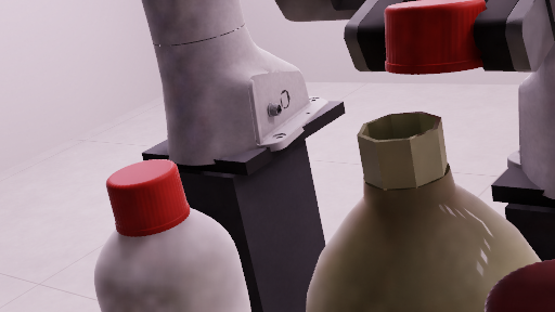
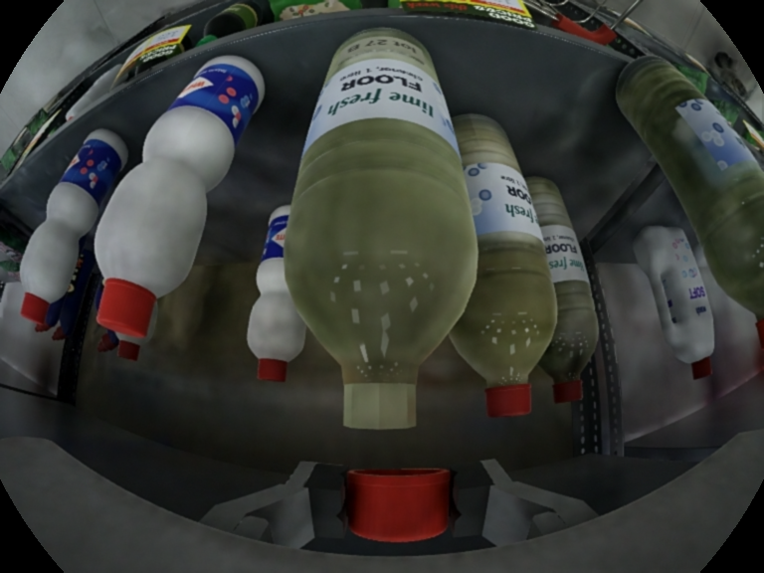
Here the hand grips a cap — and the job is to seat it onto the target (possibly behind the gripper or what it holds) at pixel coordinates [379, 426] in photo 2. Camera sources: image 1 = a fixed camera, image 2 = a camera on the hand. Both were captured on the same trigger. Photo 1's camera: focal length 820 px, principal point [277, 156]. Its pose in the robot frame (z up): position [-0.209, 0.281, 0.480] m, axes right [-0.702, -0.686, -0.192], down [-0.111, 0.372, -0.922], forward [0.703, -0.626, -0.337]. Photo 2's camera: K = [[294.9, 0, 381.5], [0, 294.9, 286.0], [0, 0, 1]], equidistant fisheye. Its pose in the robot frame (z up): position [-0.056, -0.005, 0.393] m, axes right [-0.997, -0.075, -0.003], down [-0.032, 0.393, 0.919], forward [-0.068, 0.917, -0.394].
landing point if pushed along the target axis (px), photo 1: [443, 108]
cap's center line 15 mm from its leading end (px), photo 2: [398, 518]
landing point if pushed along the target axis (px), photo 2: [398, 430]
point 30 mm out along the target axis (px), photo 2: [379, 505]
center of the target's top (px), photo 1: [398, 126]
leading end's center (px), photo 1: [437, 66]
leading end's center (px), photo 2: [398, 472]
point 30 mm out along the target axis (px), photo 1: [383, 26]
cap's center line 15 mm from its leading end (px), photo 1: [434, 15]

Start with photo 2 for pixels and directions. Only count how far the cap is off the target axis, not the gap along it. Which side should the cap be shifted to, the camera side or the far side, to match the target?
The far side, 15.9 mm.

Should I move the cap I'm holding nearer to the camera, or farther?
I should move it farther.

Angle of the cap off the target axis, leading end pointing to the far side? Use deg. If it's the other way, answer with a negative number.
9

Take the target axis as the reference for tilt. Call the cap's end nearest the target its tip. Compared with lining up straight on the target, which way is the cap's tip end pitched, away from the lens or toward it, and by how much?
Away from the lens, 9°

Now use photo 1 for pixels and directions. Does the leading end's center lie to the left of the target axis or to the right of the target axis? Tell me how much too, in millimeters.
right, 13.7 mm

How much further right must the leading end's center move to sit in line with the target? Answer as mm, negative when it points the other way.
-13.7
